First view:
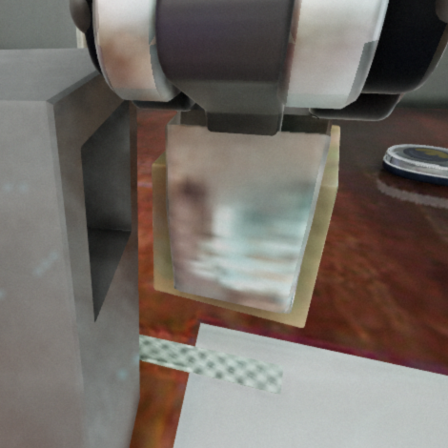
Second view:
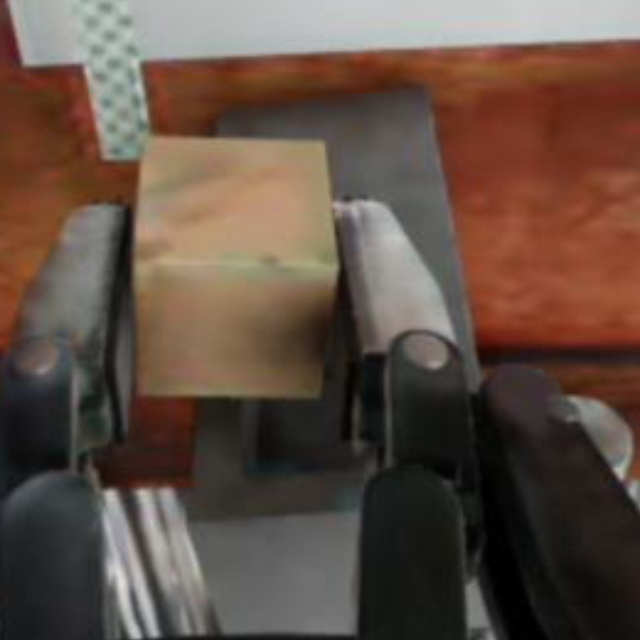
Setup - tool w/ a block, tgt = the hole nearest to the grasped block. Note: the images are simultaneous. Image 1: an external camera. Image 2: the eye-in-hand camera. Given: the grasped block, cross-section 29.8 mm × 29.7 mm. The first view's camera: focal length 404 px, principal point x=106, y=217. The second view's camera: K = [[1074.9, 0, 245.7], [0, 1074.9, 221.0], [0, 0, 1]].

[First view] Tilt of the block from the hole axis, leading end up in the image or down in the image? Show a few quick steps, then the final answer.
Leading end at x=175, y=199
20 mm back along its center line: x=269, y=214
If it were straight, that would be at x=269, y=206
The difference has a component of 8.2 px down in the image
At about 4.76 px/mm, that's 8.2 / 4.76 = 1.7 mm
Its rear end leans asin(1.7 / 20) = 5° that way, so its leading end points up in the image
Answer: up
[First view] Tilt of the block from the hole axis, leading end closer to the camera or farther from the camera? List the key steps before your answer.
If it were straight, the block would be seen about 85° from end-on
It's seen about 74° from end-on
Its rear end leans 85 - 74 = 11° closer to the camera, so its leading end points farther from the camera
Answer: farther
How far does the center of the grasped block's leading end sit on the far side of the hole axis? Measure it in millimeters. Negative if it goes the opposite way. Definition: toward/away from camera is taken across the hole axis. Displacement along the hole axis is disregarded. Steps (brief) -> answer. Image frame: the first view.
The first view: leading end at x=175, y=199, hole at x=113, y=201
The second view: leading end at x=227, y=329, hole at x=335, y=391
Let g be the gap along the axis, d the offset away from the first view's camera, and s the offset downward in the first view
s ≈ -1.2 mm
In the first view it looks 14.1 mm out along the axis: 0.97 g + 0.23 d = 14.1
In the second view it looks -16.5 mm across the axis (right is positive): -0.85 d + 0.53 s = -16.5
Solving: g = 10.1 mm, d = 18.7 mm
Answer: 18.7
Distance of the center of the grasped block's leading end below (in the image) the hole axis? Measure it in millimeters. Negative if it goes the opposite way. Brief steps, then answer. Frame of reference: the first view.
Leading end at x=175, y=199, hole at x=113, y=201
Gap along the axis ≈ 10.1 mm
Pushed straight in, it lands at x=131, y=196
Its miss has a component of 5.9 px up in the image
Scale that way ≈ 4.76 px/mm
Offset = 5.9 / 4.76 = 1.2 mm
Answer: -1.2
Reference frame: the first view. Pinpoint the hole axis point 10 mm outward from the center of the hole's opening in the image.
x=166, y=204
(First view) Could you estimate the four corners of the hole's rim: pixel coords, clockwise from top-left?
x=128, y=95, x=131, y=231, x=94, y=324, x=80, y=147
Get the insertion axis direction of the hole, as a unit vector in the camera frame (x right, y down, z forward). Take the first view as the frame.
[-0.97, -0.08, 0.24]
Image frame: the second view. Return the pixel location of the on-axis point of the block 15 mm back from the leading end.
x=230, y=266
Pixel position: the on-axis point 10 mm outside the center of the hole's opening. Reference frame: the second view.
x=329, y=352
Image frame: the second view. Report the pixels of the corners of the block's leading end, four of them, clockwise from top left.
x=144, y=266, x=308, y=270, x=319, y=399, x=135, y=396
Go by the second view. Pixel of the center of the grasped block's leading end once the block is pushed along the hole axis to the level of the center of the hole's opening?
x=237, y=368
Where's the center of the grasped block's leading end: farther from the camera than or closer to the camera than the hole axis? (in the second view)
farther
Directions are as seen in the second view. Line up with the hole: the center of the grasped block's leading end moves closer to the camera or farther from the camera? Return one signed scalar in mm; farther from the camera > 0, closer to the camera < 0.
-9.9
